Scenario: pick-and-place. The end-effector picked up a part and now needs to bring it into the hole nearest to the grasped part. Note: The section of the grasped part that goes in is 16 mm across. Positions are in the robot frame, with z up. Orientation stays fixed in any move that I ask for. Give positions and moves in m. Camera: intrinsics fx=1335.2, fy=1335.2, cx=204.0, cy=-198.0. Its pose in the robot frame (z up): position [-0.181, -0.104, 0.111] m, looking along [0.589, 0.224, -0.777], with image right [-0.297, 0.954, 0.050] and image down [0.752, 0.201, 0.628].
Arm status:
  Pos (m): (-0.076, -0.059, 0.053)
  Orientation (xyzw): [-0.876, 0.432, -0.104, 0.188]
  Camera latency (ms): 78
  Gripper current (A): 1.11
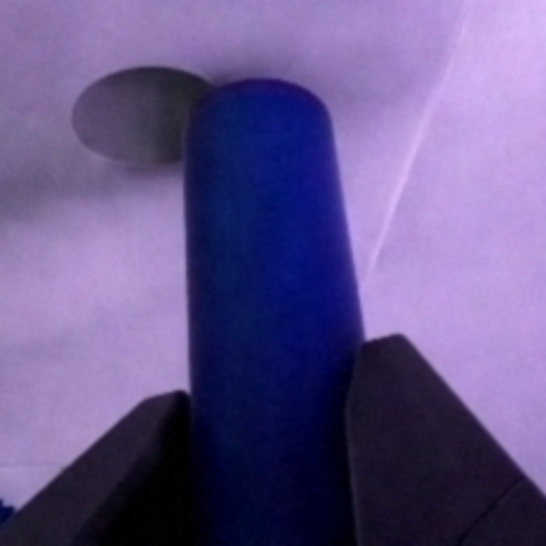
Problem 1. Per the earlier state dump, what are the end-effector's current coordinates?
(-0.076, -0.059, 0.053)
